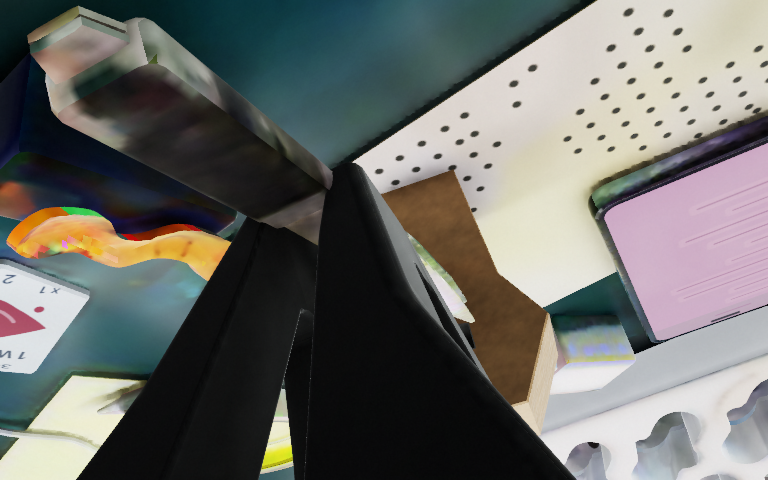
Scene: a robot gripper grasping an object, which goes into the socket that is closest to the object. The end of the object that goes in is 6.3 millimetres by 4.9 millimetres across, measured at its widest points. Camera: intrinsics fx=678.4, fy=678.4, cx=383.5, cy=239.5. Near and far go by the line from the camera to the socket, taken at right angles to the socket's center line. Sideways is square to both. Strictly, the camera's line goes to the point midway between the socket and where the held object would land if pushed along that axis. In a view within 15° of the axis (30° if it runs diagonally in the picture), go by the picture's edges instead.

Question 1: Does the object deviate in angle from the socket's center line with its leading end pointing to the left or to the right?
Right
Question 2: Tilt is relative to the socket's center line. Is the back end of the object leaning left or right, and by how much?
Left, 7°
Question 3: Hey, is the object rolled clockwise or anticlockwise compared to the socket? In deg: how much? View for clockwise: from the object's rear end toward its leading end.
4° anticlockwise
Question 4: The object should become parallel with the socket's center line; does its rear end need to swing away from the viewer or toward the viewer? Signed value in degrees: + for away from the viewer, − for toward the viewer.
14
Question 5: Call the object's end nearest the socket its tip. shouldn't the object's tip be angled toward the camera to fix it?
yes
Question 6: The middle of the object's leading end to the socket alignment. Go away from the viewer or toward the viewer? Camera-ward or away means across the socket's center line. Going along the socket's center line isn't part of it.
Toward
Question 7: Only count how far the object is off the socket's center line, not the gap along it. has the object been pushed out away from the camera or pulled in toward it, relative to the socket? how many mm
pushed out away from the camera, 1.9 mm
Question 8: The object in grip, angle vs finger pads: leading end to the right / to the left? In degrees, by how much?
0°
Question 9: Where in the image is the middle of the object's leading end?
(468, 310)
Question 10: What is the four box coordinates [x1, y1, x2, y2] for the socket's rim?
[444, 324, 474, 354]
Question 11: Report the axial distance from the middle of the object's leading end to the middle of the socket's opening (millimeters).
9.1
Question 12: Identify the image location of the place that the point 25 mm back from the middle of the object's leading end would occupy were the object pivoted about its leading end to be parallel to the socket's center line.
(448, 266)
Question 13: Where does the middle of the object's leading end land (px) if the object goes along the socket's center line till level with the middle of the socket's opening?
(474, 324)
